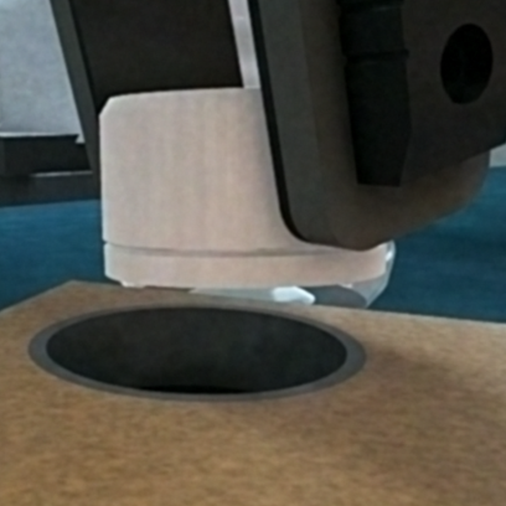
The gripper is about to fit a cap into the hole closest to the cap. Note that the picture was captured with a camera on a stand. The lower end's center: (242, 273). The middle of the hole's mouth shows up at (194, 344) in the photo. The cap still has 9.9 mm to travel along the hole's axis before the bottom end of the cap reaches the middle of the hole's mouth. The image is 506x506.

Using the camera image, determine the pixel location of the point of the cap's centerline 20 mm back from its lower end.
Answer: (243, 97)
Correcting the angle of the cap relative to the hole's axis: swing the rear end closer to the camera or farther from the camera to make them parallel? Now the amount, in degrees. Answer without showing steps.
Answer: Closer, 3 deg
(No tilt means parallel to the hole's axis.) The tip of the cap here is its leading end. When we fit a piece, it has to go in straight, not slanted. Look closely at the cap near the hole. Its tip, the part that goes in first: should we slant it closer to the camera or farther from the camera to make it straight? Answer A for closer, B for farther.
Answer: B
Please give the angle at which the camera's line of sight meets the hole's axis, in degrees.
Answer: 73 deg
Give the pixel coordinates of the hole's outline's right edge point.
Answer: (346, 348)
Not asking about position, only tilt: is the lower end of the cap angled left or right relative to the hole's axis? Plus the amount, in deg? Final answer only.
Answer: Right, 2 deg
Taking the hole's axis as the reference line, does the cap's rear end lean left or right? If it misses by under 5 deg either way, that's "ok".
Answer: ok
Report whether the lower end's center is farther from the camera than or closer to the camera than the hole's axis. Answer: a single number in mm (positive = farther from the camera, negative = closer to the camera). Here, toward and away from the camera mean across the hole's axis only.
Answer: -3.2
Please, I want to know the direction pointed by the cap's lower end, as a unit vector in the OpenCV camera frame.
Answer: [0.03, 0.97, 0.26]
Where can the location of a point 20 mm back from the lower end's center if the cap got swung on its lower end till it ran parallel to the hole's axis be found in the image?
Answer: (249, 97)
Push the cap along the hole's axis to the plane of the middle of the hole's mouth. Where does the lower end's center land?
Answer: (239, 353)
